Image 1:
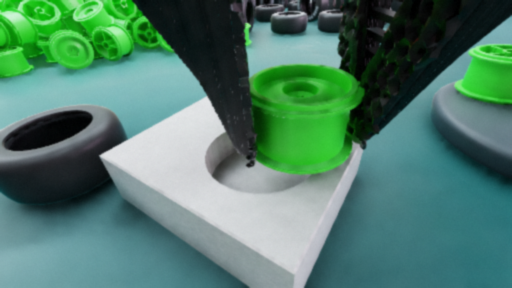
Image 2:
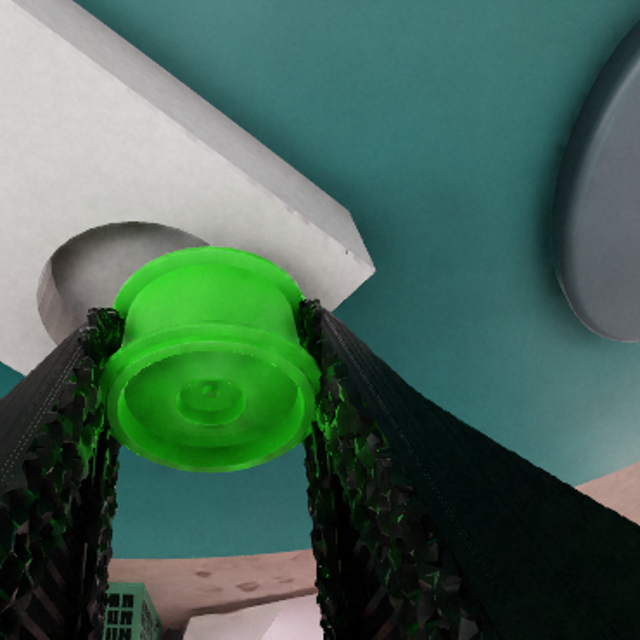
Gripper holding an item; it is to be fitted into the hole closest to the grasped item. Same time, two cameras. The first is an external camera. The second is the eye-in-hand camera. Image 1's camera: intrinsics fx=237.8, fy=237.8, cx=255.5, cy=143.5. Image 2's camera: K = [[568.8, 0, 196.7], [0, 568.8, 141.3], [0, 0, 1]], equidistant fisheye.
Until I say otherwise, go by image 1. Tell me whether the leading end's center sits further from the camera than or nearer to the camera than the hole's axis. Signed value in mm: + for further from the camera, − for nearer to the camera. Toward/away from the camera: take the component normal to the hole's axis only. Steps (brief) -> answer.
Image 1: leading end at [297, 142], hole at [261, 151]
Image 2: leading end at [210, 322], hole at [140, 312]
Let g be the gap along the axis, d the offset away from image 1's camera, and s the offset to the right in image 1
s ≈ 12.2 mm
In image 1 it looks 2.5 mm out along the axis: 0.79 g + 0.61 d - 0.06 s = 2.5
In image 2 it looks 0.2 mm out along the axis: 0.64 g - 0.77 d + 0.01 s = 0.2
Solving: g = 2.5 mm, d = 2.0 mm
Answer: +2.0
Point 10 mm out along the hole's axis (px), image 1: [260, 126]
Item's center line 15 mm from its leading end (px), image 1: [299, 102]
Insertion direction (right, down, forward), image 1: [0.05, 0.81, 0.59]
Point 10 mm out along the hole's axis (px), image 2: [135, 350]
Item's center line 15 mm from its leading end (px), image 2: [210, 383]
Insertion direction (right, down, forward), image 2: [0.00, -0.38, 0.92]
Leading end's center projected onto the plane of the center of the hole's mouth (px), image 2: [209, 313]
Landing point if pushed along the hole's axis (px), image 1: [296, 148]
